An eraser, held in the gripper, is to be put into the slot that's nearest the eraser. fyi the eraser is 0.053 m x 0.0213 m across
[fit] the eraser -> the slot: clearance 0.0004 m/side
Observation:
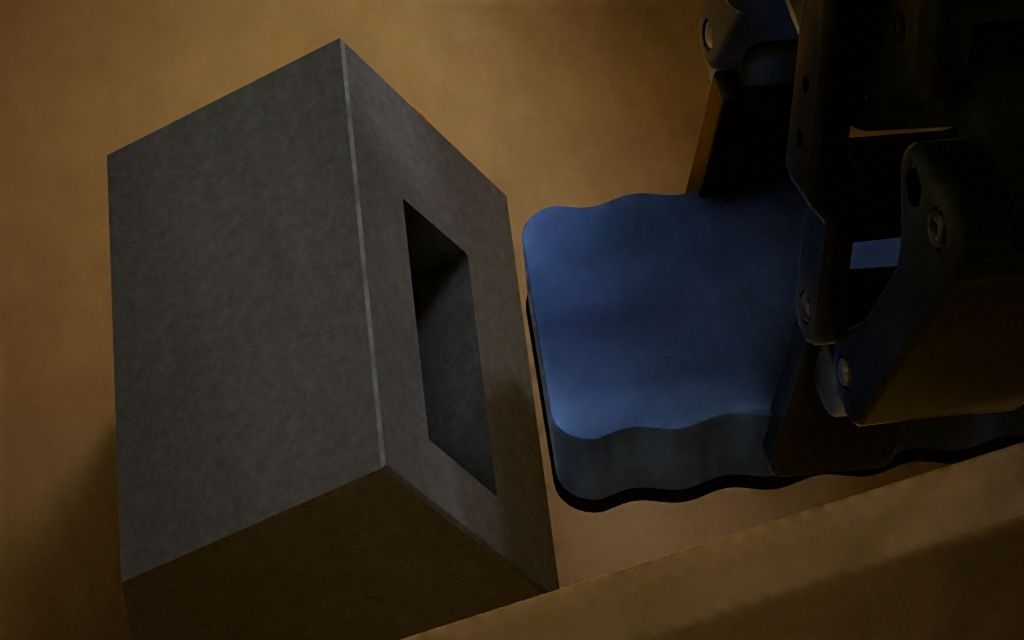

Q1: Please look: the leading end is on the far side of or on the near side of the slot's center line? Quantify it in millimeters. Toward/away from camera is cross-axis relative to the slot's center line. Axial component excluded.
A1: near side, 2.9 mm
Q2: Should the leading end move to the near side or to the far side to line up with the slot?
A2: far side
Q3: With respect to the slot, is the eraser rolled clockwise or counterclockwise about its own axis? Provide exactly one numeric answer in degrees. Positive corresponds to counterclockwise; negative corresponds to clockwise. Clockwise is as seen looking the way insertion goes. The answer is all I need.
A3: -1
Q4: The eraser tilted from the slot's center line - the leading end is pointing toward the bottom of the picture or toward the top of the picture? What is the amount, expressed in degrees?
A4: up, 16°
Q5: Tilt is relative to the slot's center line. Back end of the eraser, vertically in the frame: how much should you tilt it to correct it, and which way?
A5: 16°, up
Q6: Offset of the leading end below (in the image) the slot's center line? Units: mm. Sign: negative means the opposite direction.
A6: 9.1
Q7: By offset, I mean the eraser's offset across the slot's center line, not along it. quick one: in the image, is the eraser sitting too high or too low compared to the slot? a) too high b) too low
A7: b
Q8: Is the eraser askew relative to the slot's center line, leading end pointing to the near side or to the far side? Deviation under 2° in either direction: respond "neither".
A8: near side
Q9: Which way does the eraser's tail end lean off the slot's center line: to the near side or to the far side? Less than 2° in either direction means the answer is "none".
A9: far side
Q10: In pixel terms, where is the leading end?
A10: (536, 361)
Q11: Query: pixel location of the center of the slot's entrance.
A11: (449, 344)
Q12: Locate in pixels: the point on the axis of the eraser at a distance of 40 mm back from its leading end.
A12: (763, 329)
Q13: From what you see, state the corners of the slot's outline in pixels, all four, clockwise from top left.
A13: (402, 195), (467, 254), (497, 497), (429, 442)
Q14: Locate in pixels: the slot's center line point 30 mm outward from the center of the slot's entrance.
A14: (595, 277)
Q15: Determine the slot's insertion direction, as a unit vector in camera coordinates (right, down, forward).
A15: [-0.85, 0.38, 0.37]
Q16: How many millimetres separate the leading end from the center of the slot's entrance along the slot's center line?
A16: 14.8 mm
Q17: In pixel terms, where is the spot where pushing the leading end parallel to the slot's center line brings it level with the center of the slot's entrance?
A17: (464, 393)
